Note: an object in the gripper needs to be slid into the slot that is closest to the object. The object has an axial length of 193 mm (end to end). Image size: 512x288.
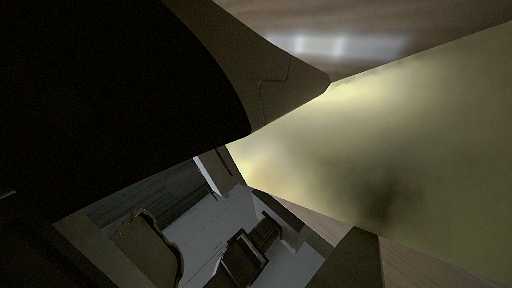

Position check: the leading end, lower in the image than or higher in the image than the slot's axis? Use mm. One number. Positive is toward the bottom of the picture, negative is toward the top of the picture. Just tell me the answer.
2
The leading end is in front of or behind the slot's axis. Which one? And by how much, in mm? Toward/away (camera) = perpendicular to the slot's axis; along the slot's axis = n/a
In front, 6 mm
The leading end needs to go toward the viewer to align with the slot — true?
No
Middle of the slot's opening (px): (218, 153)
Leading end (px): (232, 156)
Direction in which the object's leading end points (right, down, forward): [-0.56, 0.02, 0.83]
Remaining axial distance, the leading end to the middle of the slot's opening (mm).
Unclear at this size: about 48 to 73 mm. A closer look would settle it.
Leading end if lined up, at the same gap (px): (237, 155)
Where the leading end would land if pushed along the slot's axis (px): (213, 154)
